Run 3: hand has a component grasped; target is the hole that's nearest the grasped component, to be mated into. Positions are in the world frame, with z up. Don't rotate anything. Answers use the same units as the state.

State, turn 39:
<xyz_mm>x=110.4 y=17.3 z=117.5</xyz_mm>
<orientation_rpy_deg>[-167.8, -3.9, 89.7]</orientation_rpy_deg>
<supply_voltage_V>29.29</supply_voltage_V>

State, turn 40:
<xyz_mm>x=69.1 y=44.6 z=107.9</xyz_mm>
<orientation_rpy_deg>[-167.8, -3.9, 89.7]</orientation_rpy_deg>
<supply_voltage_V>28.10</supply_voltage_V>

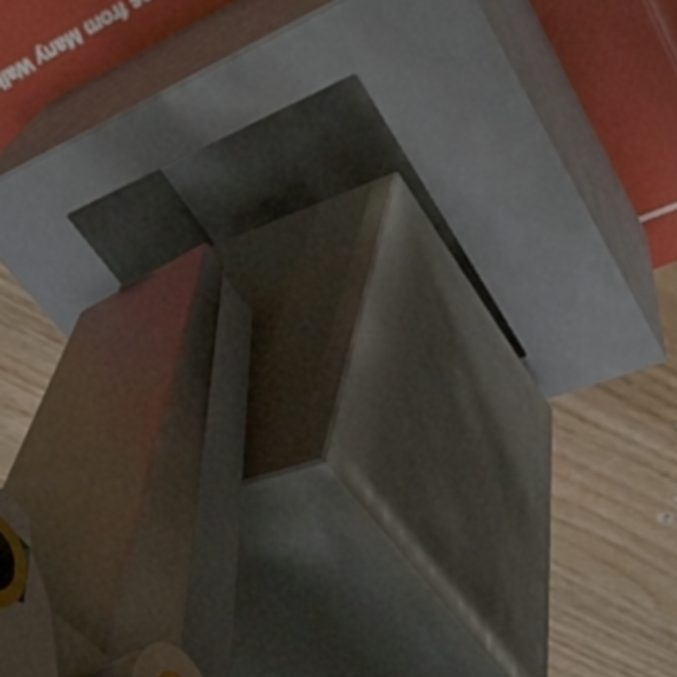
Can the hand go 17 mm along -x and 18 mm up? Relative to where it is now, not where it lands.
x=-17.0 y=0.0 z=18.0
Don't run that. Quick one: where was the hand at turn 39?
x=110.4 y=17.3 z=117.5
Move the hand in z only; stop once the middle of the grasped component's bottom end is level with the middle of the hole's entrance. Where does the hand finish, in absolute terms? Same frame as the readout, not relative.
x=69.1 y=44.6 z=100.4
